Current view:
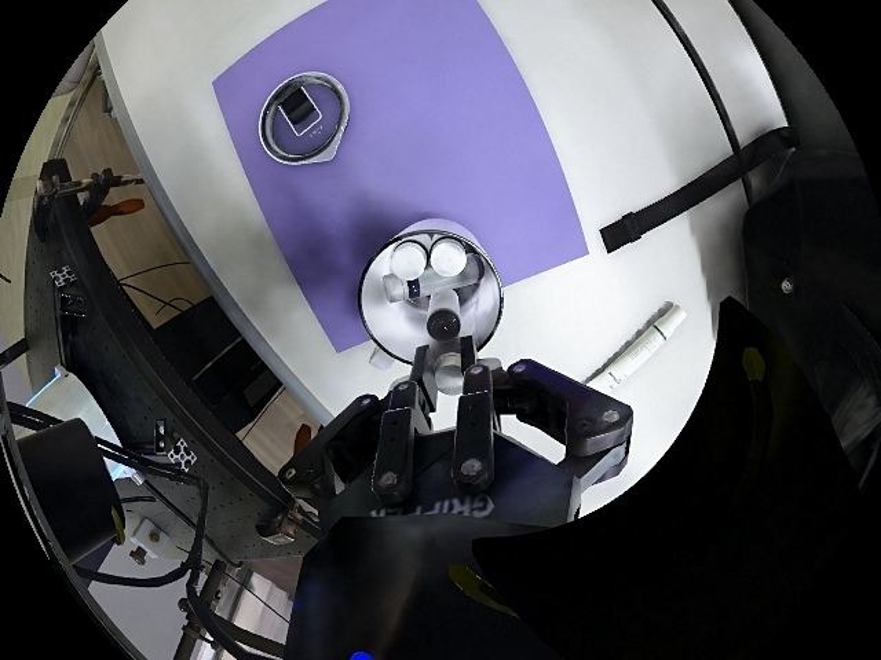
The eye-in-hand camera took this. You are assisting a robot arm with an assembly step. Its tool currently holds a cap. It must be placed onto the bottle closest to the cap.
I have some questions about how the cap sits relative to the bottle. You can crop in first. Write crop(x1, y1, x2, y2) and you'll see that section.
crop(380, 310, 520, 450)
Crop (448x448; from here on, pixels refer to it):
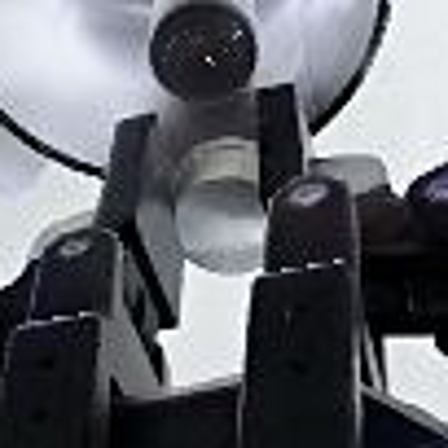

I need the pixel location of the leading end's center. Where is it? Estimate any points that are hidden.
(230, 188)

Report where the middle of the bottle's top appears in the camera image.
(202, 72)

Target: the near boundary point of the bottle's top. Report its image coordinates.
(202, 36)

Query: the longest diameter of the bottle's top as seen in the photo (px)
77

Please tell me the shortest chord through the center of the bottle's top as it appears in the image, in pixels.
69

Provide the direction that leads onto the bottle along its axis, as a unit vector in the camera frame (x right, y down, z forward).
[0.02, -0.40, 0.91]

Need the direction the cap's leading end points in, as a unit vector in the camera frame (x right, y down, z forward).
[0.03, -0.42, 0.91]

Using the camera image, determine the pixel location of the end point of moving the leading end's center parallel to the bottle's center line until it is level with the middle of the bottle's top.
(229, 116)

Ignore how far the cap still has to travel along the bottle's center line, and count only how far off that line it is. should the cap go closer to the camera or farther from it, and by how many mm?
closer to the camera, 10.3 mm

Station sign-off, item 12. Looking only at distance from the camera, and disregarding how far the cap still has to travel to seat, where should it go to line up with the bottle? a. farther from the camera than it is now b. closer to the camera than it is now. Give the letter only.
b
